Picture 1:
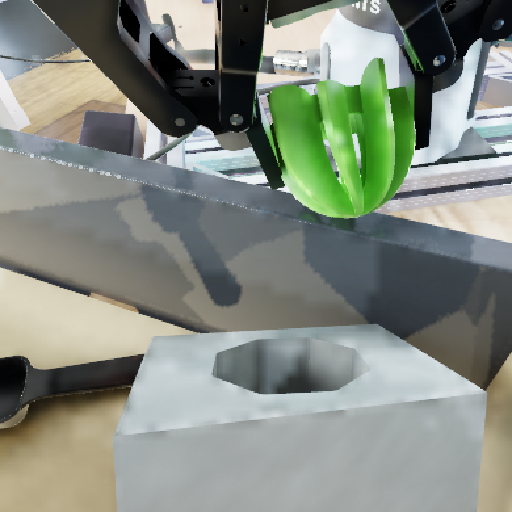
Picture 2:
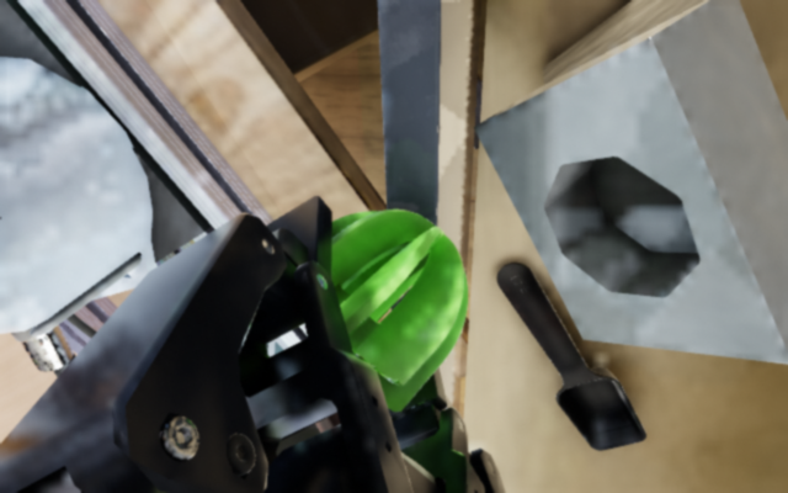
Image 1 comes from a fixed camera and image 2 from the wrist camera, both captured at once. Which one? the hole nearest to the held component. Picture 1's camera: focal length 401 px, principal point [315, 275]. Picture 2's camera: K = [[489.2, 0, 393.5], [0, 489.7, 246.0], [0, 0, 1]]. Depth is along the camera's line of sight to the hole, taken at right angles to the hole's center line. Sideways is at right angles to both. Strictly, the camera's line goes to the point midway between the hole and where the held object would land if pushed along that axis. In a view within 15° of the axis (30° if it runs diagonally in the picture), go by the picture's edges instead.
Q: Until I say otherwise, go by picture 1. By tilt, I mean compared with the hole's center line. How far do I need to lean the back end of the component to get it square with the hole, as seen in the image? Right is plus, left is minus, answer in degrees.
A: 13°
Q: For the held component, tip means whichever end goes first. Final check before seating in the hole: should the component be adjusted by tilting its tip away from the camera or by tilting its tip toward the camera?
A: It should be adjusted by tilting its tip 6° away from the camera.
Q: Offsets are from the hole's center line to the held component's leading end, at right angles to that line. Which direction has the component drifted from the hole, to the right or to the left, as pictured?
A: It has drifted to the right.
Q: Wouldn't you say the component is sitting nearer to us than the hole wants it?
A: No
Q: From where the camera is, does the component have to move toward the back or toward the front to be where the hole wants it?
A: front
